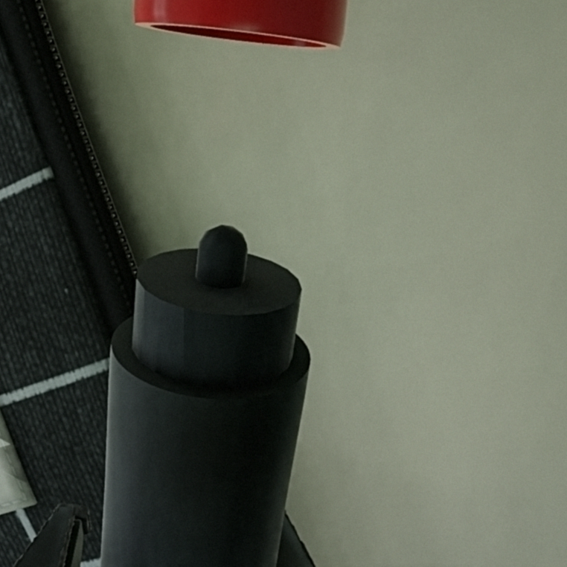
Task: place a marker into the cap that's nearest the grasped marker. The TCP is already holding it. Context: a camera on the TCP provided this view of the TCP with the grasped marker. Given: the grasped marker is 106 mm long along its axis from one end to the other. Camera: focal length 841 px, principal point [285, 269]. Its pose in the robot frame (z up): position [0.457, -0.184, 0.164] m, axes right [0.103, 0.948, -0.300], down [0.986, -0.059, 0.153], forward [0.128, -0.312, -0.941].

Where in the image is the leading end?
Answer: [225, 226]
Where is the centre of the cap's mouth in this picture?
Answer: [238, 36]
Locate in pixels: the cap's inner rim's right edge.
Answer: [326, 46]
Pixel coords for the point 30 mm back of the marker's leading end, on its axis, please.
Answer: [195, 498]
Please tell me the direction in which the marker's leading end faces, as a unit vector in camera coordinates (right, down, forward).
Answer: [0.13, -0.92, -0.38]
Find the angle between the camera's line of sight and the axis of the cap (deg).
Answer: 87 degrees
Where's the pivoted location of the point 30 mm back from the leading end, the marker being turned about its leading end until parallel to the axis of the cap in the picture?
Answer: [196, 528]
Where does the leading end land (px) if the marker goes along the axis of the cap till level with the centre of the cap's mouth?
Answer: [244, 32]
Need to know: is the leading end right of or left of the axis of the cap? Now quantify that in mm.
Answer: 0 mm
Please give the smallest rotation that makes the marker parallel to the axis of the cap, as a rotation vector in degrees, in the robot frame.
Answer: [-2, -9, 4]
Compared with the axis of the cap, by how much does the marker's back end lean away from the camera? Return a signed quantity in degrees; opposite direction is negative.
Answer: 10
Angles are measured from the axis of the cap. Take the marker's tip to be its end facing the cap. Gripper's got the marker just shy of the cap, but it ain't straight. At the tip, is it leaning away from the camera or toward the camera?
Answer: Toward
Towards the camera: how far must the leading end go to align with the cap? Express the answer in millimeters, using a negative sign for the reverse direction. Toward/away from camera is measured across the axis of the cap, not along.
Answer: -7
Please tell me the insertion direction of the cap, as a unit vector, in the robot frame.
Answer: [-0.97, 0.23, 0.02]
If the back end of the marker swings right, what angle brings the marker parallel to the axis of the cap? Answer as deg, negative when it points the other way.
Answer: 1
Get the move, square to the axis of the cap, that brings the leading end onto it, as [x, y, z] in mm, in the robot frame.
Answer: [-0.8, -2.9, -6.5]
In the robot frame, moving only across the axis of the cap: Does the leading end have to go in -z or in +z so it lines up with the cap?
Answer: -z
